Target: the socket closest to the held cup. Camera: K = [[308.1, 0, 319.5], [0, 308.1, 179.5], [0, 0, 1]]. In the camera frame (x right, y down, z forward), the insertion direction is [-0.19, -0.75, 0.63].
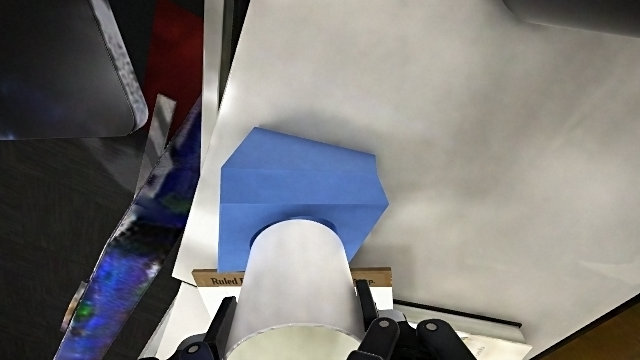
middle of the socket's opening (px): [294, 241]
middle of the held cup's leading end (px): [297, 256]
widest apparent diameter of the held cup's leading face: 94 px
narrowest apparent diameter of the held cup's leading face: 71 px
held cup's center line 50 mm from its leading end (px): [298, 319]
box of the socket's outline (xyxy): [249, 216, 338, 262]
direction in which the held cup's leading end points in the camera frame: [-0.07, -0.48, 0.88]
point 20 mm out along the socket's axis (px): [298, 265]
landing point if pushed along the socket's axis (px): [293, 230]
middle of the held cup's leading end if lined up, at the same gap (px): [298, 266]
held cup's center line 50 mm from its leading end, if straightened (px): [309, 332]
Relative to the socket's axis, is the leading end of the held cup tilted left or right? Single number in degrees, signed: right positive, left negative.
5.9
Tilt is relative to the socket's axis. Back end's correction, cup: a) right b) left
a
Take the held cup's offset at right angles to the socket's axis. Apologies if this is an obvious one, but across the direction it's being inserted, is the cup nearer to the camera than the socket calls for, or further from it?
nearer
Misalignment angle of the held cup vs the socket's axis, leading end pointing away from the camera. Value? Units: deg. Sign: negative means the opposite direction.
21.5
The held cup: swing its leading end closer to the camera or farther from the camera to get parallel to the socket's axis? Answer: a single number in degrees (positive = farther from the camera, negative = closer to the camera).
-21.5
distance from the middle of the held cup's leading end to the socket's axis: 16.0 mm
